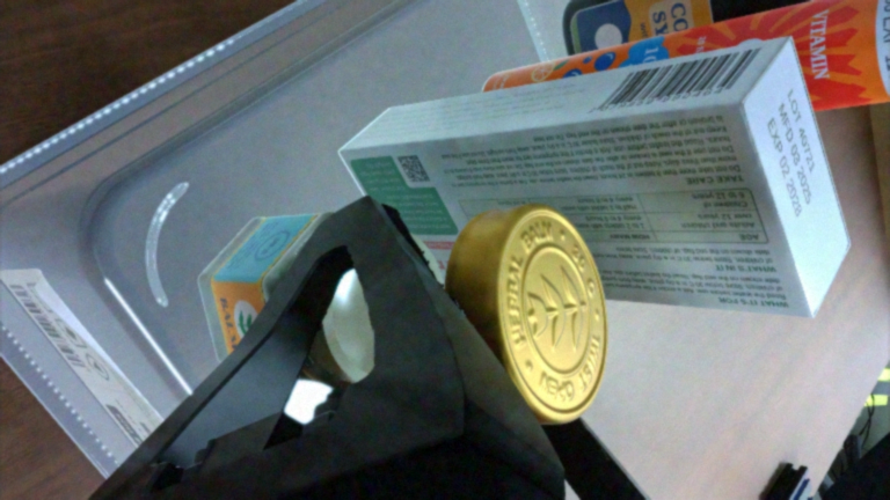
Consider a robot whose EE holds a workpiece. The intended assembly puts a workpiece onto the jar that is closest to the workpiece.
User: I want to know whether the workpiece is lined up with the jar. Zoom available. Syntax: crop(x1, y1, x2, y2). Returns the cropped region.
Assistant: crop(300, 100, 700, 500)
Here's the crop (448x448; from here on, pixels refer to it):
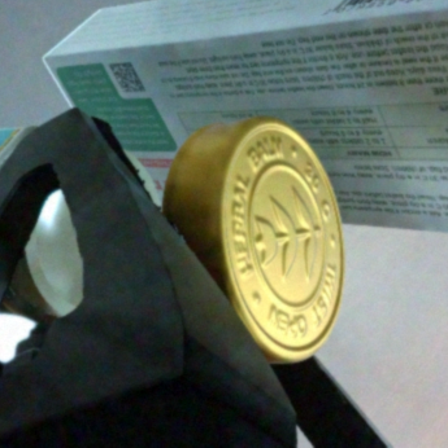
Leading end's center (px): (235, 242)
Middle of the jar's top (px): (99, 231)
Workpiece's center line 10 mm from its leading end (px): (288, 235)
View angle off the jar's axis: 41°
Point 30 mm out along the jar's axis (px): (213, 240)
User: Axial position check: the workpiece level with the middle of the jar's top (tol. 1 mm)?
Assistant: No
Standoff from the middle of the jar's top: 35.6 mm
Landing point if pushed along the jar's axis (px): (96, 232)
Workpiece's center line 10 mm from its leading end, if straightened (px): (284, 246)
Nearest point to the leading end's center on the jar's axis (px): (238, 242)
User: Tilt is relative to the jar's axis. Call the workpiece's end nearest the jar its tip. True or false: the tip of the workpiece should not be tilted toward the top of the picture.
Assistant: False
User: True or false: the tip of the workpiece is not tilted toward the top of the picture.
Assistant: True
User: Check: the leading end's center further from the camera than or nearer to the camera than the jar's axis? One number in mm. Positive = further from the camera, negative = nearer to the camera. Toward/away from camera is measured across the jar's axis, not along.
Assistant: -0.8
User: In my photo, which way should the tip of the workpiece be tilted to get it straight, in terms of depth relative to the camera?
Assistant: Away from the camera
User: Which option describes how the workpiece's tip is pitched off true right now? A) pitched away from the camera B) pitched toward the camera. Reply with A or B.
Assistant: B
